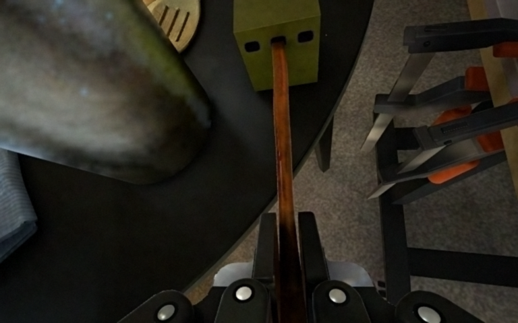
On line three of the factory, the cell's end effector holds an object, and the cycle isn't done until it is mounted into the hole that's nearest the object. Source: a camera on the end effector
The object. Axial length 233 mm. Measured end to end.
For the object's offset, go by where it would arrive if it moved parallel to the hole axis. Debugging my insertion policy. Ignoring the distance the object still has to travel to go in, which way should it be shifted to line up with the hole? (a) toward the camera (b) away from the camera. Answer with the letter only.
a
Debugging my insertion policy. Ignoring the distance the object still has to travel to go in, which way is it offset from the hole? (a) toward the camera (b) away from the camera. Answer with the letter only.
b
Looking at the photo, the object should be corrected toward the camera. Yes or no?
Yes
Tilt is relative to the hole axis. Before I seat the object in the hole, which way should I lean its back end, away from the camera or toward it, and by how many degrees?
Away from the camera, by 7 degrees.
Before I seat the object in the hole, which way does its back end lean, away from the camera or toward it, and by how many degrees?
Toward the camera, by 7 degrees.
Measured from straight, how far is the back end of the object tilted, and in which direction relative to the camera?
7°, toward the camera
